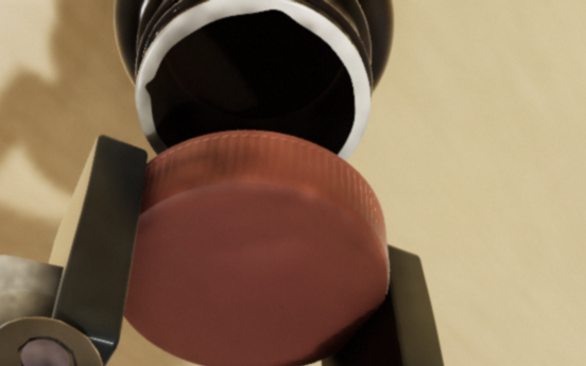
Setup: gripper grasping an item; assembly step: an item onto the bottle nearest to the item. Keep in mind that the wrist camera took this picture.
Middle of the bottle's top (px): x=253, y=108
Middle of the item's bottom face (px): x=252, y=237
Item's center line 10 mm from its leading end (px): x=249, y=285
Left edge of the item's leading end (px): x=117, y=232
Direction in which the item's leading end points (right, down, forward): [-0.02, -0.70, 0.71]
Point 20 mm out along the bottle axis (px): x=251, y=190
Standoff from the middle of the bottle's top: 10 mm
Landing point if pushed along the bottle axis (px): x=253, y=199
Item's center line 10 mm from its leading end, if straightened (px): x=251, y=283
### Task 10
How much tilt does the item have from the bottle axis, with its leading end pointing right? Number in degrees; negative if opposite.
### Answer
1
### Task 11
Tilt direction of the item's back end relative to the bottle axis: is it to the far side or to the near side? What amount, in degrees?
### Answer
3° to the far side
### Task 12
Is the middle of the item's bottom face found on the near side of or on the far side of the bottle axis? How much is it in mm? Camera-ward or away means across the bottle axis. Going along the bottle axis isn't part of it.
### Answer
17 mm to the far side
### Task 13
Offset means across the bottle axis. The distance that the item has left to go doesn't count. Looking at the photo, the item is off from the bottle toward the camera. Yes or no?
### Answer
No
